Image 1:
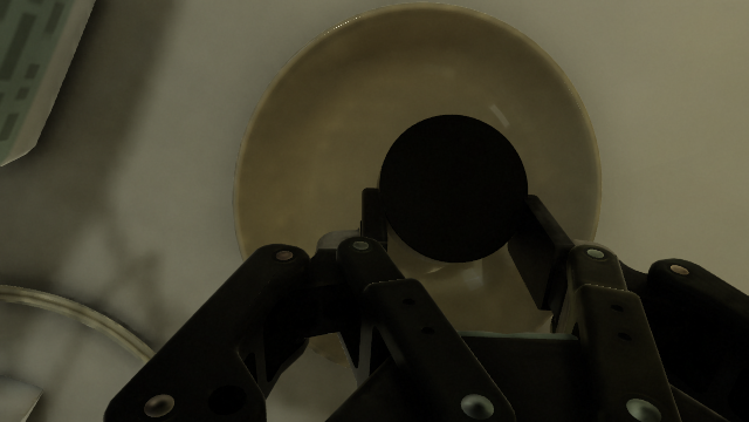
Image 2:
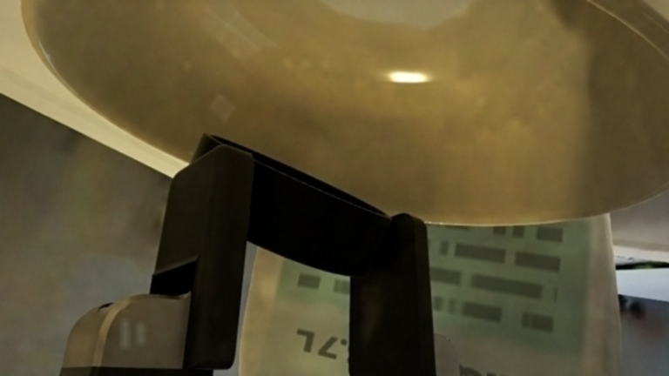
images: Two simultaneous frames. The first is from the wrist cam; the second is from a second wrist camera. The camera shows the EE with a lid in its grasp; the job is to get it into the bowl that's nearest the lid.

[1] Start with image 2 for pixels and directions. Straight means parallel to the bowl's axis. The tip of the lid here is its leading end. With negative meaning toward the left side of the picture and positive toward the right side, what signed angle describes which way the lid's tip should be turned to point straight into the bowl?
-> -12°
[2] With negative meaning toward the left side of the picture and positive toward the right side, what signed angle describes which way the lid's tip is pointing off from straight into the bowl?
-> +12°
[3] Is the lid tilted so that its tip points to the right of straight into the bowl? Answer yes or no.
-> yes
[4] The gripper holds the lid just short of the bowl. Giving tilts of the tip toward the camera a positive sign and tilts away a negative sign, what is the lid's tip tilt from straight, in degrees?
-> +17°
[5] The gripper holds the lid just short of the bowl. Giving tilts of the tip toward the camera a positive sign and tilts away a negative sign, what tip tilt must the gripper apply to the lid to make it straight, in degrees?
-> -17°
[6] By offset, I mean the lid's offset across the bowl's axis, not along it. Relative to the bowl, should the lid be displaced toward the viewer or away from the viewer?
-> Toward the viewer
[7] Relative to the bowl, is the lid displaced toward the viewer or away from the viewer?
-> Away from the viewer
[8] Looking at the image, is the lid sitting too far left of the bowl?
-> Yes
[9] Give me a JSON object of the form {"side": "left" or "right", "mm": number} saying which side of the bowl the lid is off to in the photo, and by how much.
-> {"side": "left", "mm": 9}
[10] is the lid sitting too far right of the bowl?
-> no
